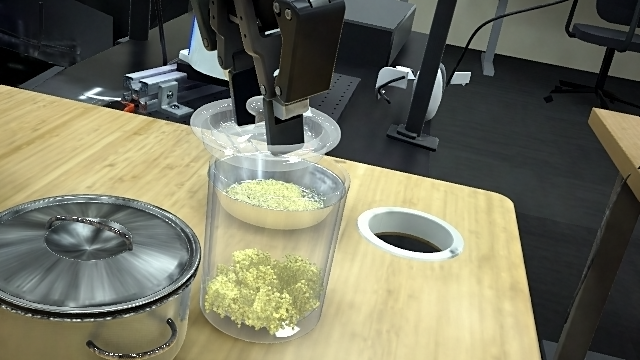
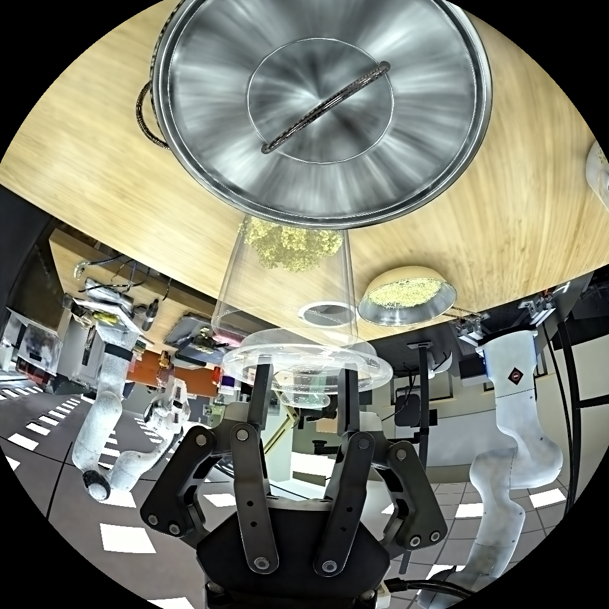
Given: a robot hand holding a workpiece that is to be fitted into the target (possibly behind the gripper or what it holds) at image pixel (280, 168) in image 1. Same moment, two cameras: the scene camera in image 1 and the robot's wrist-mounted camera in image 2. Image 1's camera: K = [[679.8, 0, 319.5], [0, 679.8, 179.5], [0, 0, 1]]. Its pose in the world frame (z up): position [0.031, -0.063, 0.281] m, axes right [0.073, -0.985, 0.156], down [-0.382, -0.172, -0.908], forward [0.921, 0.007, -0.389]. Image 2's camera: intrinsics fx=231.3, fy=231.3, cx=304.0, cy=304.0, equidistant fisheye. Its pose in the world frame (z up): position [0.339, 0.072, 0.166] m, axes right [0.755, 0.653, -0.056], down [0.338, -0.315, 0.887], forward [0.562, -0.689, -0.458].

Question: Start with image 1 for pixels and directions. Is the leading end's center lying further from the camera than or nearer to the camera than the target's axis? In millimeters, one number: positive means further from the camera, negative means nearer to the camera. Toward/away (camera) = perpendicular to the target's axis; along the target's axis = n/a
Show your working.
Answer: Image 1: leading end at (264, 146), target at (280, 168)
Image 2: leading end at (308, 354), target at (283, 339)
Let g be the gap along the axis, d the offset away from image 1's camera, and s the offset to the right in image 1
s ≈ -11.6 mm
In image 1 it looks 12.0 mm out along the axis: 0.92 g + 0.38 d + 0.01 s = 12.0
In image 2 it looks 14.3 mm across the axis (right is positive): 0.87 d - 0.49 s = 14.3
Solving: g = 9.1 mm, d = 9.9 mm
Answer: 9.9

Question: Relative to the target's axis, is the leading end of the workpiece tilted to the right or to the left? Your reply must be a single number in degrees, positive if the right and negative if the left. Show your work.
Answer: Leading end at (264, 146)
10 mm back along its center line: (266, 131)
If it were straight, that would be at (266, 130)
The difference has a component of 0.7 px to the left
At about 1.65 px/mm, that's 0.7 / 1.65 = 0.4 mm
Its back end leans asin(0.4 / 10) = 2° that way, so its leading end points to the right
Answer: 2

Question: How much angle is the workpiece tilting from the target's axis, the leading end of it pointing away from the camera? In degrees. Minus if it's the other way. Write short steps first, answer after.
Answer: Leading end at (264, 146)
10 mm back along its center line: (266, 131)
If it were straight, that would be at (266, 130)
The difference has a component of 0.2 px nearer to the camera
At about 0.55 px/mm, that's 0.2 / 0.55 = 0.4 mm
Its back end leans asin(0.4 / 10) = 2° that way, so its leading end points further from the camera
Answer: 2

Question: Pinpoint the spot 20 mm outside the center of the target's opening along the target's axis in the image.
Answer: (285, 137)

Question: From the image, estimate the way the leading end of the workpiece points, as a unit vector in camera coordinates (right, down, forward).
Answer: [-0.11, 0.89, 0.43]

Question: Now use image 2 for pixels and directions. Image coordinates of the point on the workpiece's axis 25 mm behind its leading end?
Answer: (305, 398)

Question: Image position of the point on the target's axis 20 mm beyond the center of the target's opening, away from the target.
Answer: (280, 373)

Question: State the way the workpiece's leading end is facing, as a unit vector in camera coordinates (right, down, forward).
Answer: [0.07, -0.86, 0.51]

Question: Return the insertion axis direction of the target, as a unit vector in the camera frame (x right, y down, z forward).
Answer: [0.06, -0.89, 0.46]

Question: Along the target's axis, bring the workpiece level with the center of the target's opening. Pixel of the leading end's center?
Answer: (308, 339)

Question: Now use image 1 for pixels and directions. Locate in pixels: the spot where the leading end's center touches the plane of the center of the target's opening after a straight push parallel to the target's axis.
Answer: (262, 159)

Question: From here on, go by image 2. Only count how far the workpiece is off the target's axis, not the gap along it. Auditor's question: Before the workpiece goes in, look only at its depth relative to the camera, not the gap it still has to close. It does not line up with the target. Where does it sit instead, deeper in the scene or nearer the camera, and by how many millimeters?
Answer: Nearer the camera, 4.5 mm

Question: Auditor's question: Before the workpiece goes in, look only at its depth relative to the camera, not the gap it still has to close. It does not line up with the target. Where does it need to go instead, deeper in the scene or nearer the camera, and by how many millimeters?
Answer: Deeper in the scene, 4.5 mm
